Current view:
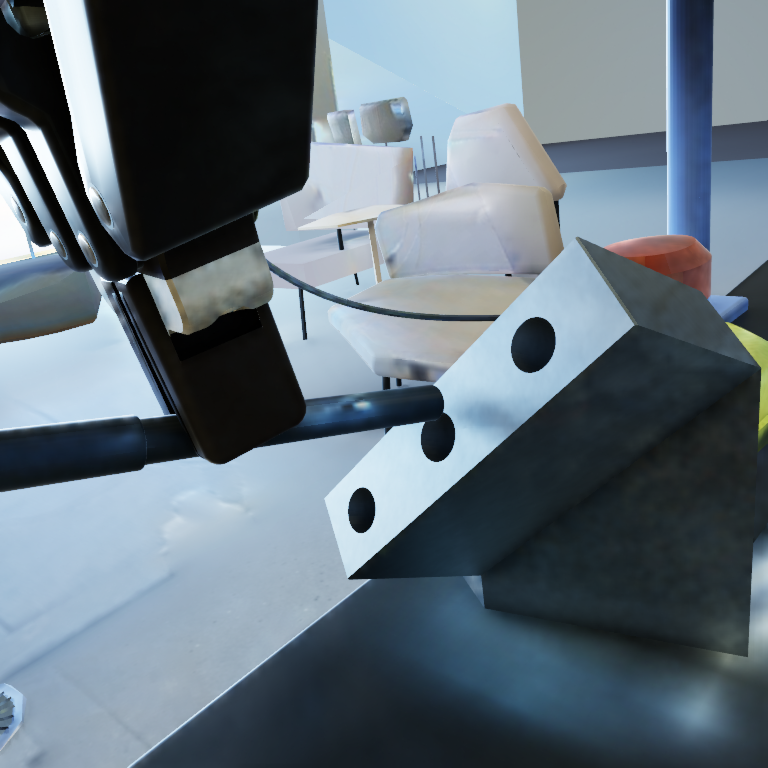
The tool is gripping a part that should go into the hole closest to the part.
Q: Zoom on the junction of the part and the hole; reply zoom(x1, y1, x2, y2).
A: zoom(320, 290, 540, 510)
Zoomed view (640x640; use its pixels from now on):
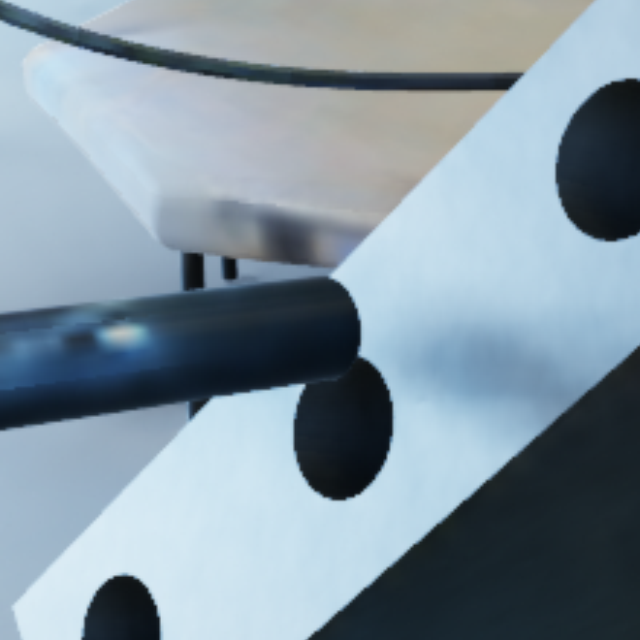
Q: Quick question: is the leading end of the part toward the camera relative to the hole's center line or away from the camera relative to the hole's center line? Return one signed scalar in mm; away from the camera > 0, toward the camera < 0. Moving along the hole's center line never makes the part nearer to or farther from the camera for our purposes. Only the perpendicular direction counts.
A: -1.5
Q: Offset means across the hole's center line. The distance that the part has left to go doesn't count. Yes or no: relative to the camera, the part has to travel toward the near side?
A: No
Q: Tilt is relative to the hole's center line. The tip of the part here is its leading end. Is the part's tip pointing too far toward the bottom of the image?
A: No
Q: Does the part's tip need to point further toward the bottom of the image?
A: Yes
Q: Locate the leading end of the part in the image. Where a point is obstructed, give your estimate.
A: (329, 327)
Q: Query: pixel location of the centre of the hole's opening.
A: (341, 426)
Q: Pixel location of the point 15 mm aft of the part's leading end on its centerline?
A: (177, 347)
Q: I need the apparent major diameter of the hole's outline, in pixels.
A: 147
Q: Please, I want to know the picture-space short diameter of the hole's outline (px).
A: 99
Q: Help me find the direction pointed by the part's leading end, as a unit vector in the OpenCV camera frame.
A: [0.81, -0.09, 0.58]
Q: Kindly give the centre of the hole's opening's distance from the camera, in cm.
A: 17.0 cm
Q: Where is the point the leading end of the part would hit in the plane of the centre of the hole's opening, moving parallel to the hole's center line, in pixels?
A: (368, 333)
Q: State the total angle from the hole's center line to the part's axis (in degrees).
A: 14
